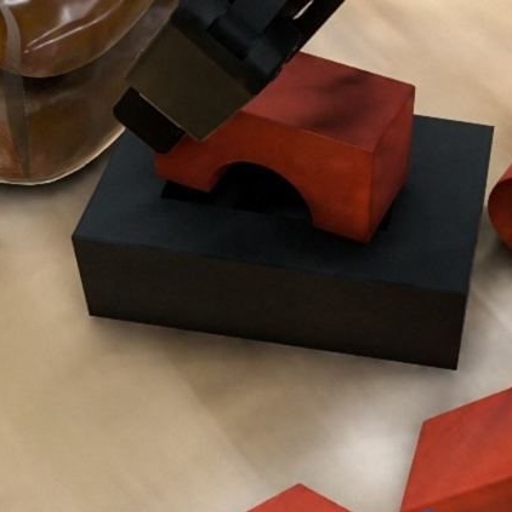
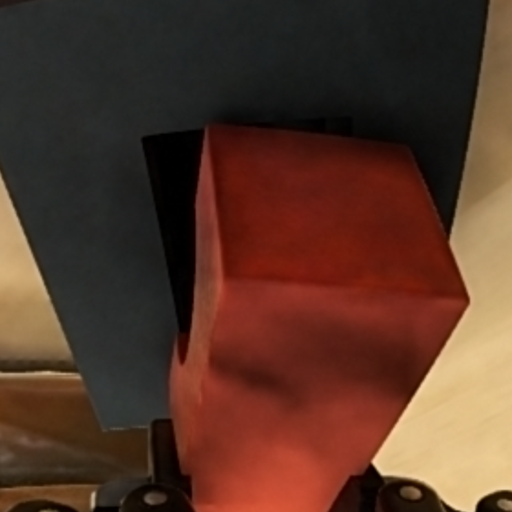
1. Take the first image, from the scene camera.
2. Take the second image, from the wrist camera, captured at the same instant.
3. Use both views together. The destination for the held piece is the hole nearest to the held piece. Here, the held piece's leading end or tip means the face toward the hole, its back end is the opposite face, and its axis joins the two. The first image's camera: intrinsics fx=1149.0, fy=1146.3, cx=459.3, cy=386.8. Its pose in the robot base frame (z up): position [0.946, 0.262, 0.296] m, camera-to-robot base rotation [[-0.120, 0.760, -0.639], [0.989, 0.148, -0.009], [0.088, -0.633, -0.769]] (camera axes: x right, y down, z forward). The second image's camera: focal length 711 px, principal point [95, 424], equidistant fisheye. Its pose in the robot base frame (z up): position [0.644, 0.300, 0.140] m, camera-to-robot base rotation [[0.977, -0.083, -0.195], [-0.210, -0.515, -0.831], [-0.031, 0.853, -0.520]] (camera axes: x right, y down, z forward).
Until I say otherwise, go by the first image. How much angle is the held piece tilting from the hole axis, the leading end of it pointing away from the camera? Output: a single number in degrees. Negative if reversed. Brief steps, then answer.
Leading end at [284, 177]
30 mm back along its center line: [283, 103]
If it were straight, that would be at [281, 104]
The difference has a component of 0.4 px further from the camera
At about 1.97 px/mm, that's 0.4 / 1.97 = 0.2 mm
Its back end leans asin(0.2 / 30) = 0° that way
=> 0
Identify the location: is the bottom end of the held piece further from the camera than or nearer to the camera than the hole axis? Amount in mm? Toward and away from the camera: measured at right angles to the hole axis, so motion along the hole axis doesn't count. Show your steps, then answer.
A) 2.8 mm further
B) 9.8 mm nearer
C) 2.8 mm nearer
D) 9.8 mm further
The first image: leading end at [284, 177], hole at [285, 178]
The second image: leading end at [272, 278], hole at [257, 271]
Let g be the gap along the axis, d the offset away from the first image's camera, and s the offset to the right in the first image
s ≈ -0.4 mm
In the first image it looks 0.2 mm out along the axis: 0.76 g + 0.65 d = 0.2
In the second image it looks 2.8 mm across the axis (right is positive): -0.99 d - 0.17 s = 2.8
Solving: g = 2.6 mm, d = -2.8 mm
=> C
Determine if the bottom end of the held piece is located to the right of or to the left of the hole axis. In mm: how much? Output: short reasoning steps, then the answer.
Leading end at [284, 177], hole at [285, 178]
Gap along the axis ≈ 2.6 mm
Pushed straight in, it lands at [284, 183]
Its miss has a component of 1.1 px to the left
Scale that way ≈ 3.0 px/mm
Offset = 1.1 / 3.0 = 0.4 mm
=> 0.4 mm left
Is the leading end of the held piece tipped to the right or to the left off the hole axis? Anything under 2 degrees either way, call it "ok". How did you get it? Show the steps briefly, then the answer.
Leading end at [284, 177]
30 mm back along its center line: [283, 103]
If it were straight, that would be at [281, 104]
The difference has a component of 1.5 px to the right
At about 3.22 px/mm, that's 1.5 / 3.22 = 0.5 mm
Its back end leans asin(0.5 / 30) = 1° that way, so its leading end points to the left
=> ok
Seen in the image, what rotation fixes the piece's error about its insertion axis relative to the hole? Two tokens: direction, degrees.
anticlockwise 12
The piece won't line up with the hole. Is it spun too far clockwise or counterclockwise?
It's spun 12° too far clockwise.
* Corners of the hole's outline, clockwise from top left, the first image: [189, 127], [404, 159], [387, 231], [159, 197]
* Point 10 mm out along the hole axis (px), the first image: [284, 154]
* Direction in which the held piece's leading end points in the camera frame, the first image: [-0.10, 0.64, 0.76]
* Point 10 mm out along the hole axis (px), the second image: [262, 307]
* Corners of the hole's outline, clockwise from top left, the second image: [140, 136], [352, 116], [333, 368], [188, 380]
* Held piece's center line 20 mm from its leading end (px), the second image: [283, 354]
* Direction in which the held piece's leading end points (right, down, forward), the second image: [0.04, -0.85, 0.53]
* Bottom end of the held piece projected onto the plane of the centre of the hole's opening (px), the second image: [270, 269]
